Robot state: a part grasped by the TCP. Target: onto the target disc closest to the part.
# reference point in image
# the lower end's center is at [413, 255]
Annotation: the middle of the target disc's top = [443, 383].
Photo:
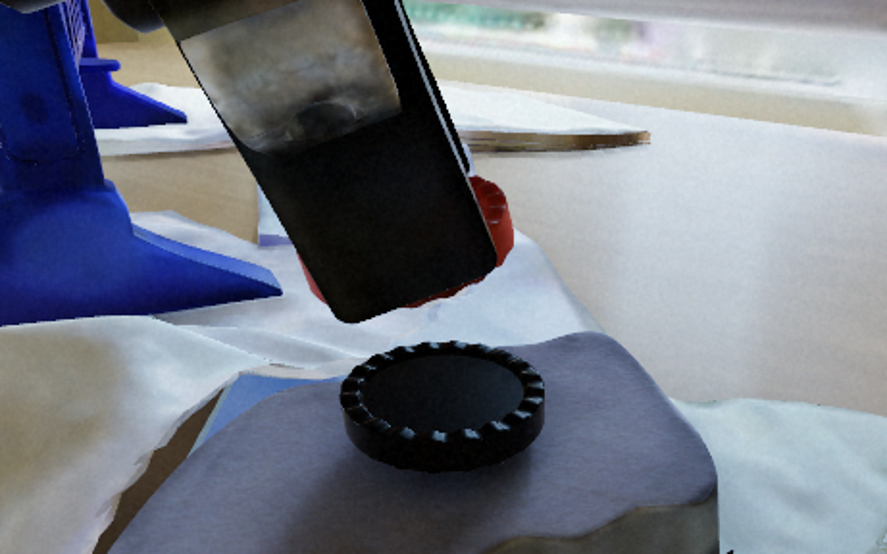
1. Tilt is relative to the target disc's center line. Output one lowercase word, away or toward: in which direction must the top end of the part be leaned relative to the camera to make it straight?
away
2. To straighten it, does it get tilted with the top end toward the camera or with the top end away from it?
Top away
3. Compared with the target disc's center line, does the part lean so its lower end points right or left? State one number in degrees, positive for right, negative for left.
12
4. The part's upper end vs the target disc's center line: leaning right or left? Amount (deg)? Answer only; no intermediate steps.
left, 12°
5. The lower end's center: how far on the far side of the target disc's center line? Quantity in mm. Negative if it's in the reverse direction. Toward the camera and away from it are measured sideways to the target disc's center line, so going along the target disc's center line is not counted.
5
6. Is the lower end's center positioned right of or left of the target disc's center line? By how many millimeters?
left, 4 mm
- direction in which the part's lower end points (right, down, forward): [0.14, 0.82, 0.56]
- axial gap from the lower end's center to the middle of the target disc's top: 19 mm
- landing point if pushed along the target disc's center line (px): [416, 367]
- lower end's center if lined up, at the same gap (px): [441, 267]
